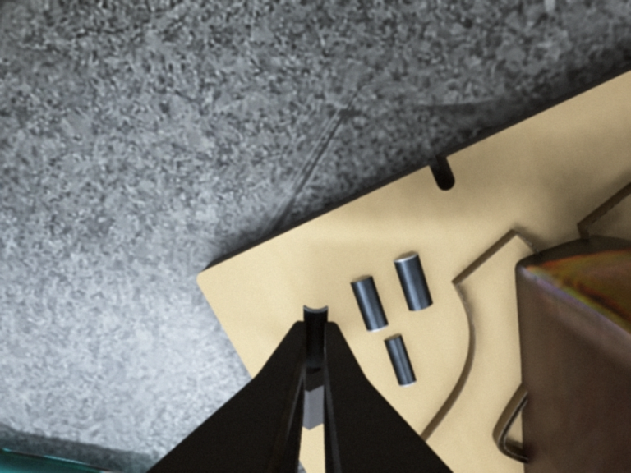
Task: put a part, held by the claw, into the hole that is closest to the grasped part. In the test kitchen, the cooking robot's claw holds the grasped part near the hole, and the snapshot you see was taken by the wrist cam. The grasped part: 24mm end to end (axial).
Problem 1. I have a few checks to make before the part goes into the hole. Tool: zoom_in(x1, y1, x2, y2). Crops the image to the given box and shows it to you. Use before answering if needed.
zoom_in(220, 280, 380, 440)
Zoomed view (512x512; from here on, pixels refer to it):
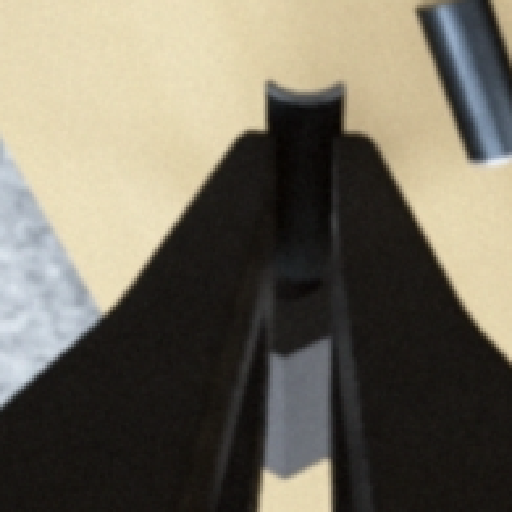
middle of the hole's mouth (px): (287, 288)
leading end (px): (304, 271)
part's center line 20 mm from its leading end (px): (304, 123)
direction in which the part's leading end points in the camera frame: [0.00, 0.82, 0.57]
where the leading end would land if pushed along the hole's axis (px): (304, 326)
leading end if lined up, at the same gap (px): (286, 233)
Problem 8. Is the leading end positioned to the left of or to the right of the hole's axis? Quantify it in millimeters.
right, 1.7 mm
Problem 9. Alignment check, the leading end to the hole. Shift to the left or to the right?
left
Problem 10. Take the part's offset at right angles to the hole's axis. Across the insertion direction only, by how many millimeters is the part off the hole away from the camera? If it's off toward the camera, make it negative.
-4.5 mm
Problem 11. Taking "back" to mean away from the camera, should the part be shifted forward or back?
back
